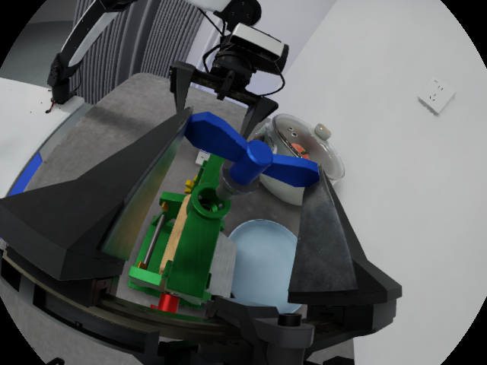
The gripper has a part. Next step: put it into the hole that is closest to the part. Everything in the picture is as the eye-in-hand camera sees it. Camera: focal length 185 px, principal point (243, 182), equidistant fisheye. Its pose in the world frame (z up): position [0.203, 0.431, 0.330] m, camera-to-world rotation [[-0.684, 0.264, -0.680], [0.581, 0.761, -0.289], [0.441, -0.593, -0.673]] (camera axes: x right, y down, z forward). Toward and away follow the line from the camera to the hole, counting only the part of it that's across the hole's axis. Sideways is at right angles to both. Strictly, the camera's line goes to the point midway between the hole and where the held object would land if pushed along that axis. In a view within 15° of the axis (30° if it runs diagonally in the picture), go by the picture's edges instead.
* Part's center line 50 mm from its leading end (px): (259, 154)
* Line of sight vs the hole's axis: 37.9 degrees
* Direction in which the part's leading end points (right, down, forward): [-0.43, 0.43, 0.79]

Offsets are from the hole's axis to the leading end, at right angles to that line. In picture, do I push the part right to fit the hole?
No

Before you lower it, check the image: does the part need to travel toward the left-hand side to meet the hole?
Yes

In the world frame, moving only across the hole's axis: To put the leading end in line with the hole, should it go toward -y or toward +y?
-y
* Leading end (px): (223, 193)
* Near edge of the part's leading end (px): (219, 200)

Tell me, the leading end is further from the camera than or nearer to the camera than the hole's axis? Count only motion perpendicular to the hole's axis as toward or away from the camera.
Further

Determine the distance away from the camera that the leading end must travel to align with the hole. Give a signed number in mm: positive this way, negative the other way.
-3.5

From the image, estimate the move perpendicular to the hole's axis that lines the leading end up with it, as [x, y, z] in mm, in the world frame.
[5.3, -2.4, 0.0]
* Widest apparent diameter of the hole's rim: 28 px
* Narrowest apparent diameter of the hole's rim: 22 px

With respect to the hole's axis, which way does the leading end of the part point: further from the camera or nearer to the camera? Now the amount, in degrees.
Further, 11.1 degrees

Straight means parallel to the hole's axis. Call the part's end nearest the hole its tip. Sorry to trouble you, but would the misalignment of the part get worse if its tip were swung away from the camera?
Yes

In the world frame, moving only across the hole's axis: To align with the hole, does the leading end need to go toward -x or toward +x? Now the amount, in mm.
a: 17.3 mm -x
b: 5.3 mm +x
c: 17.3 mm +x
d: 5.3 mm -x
b
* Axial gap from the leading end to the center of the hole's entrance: 7.7 mm

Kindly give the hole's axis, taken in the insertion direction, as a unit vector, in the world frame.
[0.00, 0.00, -1.00]
